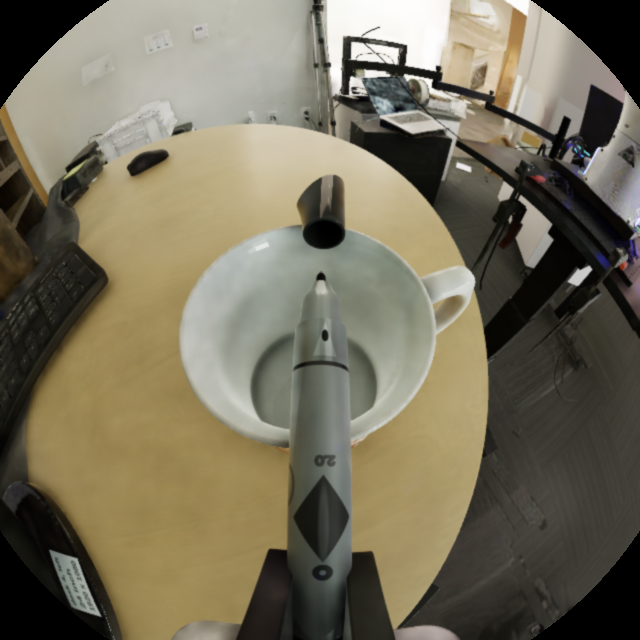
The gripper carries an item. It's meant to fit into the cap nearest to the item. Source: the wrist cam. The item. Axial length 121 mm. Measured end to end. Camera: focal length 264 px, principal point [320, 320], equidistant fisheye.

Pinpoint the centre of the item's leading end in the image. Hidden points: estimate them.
[321, 270]
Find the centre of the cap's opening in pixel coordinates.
[324, 234]
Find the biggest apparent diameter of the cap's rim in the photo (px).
37 px
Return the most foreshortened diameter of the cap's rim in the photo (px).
27 px
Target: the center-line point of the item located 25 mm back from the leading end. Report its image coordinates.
[320, 334]
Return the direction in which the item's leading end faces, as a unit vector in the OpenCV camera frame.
[0.01, -0.85, 0.53]
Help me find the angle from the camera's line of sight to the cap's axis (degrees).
40.0°
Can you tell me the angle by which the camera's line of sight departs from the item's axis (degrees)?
47.2°
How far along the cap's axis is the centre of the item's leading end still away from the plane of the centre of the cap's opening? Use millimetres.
16.7 mm
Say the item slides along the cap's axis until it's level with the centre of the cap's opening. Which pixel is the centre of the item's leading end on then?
[322, 238]
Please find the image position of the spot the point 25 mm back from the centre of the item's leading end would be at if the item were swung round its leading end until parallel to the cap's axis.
[319, 334]
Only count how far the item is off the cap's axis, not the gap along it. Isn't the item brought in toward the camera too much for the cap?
No
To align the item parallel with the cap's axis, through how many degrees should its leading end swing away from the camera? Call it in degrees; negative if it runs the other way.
-0.6
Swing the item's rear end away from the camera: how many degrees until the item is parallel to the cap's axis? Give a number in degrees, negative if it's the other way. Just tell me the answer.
0.6
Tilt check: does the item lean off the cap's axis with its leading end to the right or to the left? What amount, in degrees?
Left, 1.1°
